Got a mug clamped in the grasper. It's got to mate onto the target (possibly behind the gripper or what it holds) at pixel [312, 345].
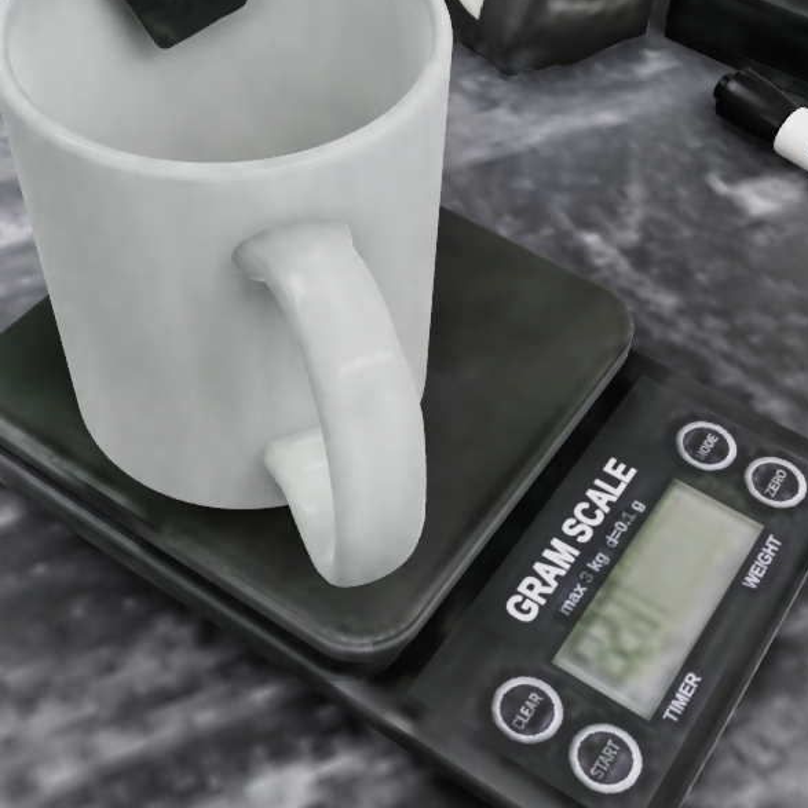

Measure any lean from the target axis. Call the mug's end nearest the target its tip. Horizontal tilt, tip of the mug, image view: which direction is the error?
Right

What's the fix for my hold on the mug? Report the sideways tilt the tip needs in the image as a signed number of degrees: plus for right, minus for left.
-1.6°

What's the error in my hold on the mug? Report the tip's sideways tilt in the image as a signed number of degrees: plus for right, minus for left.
1.6°

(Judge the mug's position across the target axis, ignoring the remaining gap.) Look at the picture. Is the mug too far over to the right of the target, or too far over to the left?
left

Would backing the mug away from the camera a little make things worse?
No

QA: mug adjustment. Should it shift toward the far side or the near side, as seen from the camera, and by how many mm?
Far side, 19.3 mm

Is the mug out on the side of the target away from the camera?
No
